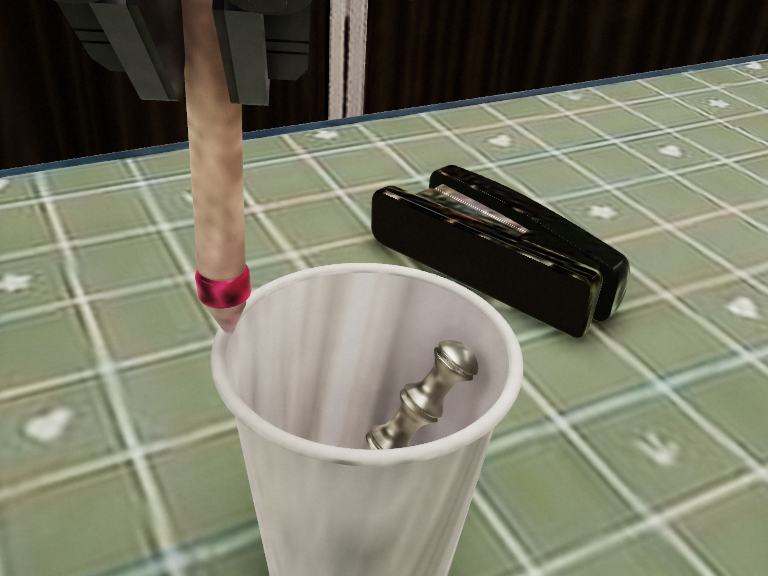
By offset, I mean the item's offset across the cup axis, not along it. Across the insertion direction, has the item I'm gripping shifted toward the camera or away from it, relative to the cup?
It has shifted away from the camera.
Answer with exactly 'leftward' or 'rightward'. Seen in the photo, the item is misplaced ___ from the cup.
leftward
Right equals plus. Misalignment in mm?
-32.7 mm
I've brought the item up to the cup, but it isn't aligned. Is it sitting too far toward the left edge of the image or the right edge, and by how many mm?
The left edge, 32.7 mm
